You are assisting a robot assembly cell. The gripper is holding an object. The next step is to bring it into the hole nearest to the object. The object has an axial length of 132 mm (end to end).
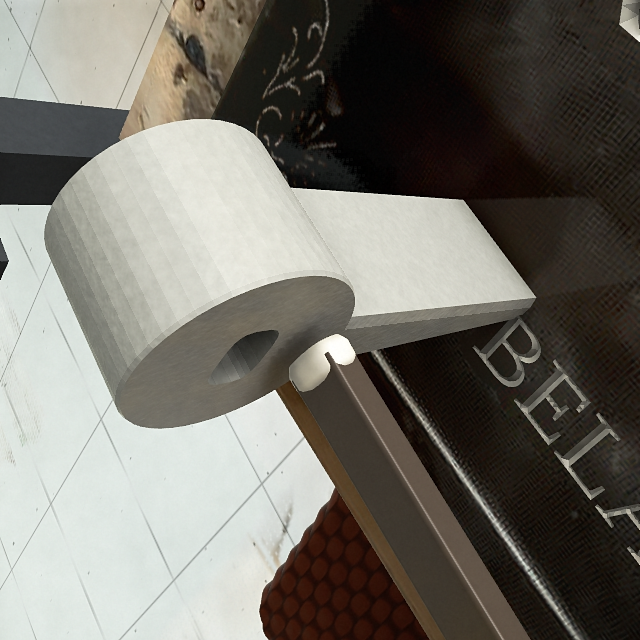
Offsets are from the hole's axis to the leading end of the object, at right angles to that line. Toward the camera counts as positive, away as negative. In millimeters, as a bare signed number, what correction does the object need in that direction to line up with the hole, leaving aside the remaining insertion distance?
1.3
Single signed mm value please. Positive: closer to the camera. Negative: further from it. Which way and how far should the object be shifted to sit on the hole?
1.3
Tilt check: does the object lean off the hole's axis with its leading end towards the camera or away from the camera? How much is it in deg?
11 deg towards
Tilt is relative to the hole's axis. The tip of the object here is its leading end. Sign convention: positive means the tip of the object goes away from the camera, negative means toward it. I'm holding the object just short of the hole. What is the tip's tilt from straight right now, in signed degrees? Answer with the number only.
-11
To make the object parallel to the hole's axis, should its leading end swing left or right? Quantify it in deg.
1 deg right
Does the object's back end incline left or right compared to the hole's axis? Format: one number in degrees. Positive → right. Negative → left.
1
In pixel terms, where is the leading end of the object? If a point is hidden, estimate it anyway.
(311, 349)
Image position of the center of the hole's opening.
(243, 358)
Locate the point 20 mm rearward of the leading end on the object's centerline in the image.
(397, 490)
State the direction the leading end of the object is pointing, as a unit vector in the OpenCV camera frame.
[-0.51, -0.84, 0.20]
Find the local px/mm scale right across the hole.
8.1
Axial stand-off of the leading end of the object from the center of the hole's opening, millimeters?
2.9 mm
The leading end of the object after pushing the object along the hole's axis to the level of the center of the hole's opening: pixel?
(300, 330)
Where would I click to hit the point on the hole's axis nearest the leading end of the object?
(253, 377)
